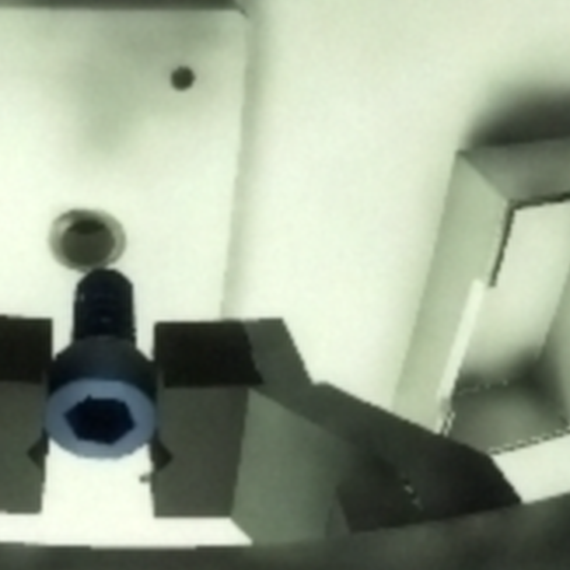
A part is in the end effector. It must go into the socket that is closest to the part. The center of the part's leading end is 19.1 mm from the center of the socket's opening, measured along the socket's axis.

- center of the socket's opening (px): (87,243)
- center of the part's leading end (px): (104,291)
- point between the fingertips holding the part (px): (101,363)
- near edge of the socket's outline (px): (85,220)
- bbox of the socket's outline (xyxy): [60, 220, 115, 264]
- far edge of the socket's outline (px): (89,265)
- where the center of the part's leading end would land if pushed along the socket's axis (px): (98,220)

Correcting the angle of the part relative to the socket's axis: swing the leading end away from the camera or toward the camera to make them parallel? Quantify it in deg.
toward, 6°

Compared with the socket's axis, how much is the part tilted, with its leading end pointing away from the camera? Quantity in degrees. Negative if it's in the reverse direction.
+6

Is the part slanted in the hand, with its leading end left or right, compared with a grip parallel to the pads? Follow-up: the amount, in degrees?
right, 1°

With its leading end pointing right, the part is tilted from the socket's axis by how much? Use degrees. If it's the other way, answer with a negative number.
+4

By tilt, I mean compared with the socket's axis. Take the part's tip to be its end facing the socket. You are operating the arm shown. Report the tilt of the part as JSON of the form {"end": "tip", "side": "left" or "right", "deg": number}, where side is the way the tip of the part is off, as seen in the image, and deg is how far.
{"end": "tip", "side": "right", "deg": 4}

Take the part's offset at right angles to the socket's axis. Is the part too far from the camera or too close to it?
Too close to the camera, by 4.2 mm.

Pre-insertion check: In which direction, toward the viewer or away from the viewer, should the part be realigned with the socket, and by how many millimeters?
Away from the viewer, 4.2 mm
